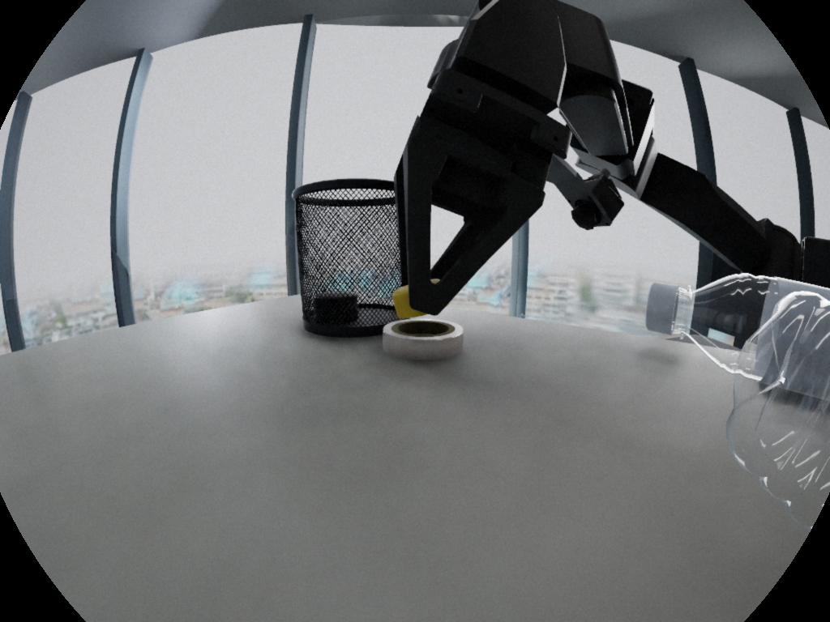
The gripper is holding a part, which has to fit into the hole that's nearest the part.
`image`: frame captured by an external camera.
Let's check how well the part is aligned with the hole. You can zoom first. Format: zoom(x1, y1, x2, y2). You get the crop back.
zoom(340, 260, 460, 380)
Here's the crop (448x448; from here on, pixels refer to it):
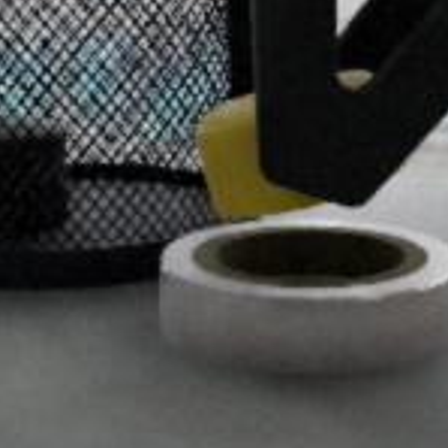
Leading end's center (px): (310, 181)
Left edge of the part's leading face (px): (213, 206)
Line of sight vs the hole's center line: 75°
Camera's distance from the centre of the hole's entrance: 18.2 cm
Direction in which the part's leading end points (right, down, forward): [0.25, 0.94, 0.23]

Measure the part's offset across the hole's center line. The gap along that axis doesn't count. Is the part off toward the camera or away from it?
toward

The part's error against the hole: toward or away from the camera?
Toward
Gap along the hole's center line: 13.8 mm
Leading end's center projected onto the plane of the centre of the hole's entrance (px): (309, 274)
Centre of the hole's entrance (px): (309, 253)
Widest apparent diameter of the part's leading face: 200 px
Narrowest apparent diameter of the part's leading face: 46 px

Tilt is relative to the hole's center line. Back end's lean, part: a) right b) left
b
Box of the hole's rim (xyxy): [214, 230, 405, 281]
